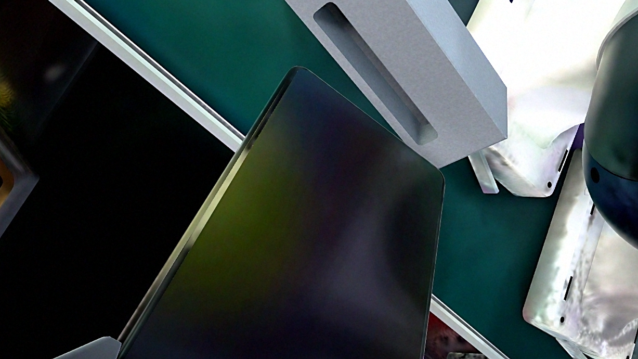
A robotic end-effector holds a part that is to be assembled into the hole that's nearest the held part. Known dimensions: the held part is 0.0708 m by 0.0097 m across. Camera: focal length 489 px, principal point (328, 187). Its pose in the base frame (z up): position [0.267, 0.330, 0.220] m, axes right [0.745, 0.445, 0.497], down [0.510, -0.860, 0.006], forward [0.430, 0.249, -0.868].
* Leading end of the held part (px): (368, 126)
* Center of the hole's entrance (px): (379, 79)
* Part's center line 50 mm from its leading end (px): (335, 223)
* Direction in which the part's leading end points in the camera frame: [0.25, -0.66, 0.71]
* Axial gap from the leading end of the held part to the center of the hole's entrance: 0.0267 m
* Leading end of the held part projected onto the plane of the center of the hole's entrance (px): (381, 88)
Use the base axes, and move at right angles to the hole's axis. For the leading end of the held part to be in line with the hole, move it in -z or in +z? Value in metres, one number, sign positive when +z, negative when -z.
0.0016
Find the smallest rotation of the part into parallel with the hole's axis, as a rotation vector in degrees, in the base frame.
[0, 0, 0]
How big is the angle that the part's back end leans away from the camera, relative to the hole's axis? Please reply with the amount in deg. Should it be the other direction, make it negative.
0
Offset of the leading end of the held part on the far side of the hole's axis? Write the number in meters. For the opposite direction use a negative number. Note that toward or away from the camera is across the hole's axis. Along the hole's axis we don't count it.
0.0035
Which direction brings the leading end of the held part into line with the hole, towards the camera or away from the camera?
Towards
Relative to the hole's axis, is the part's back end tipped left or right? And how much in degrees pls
0°
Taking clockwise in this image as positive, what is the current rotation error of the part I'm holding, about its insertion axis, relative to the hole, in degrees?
-14°
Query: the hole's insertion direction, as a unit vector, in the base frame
[0.15, 0.86, -0.49]
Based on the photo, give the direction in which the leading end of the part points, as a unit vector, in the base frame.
[0.15, 0.86, -0.49]
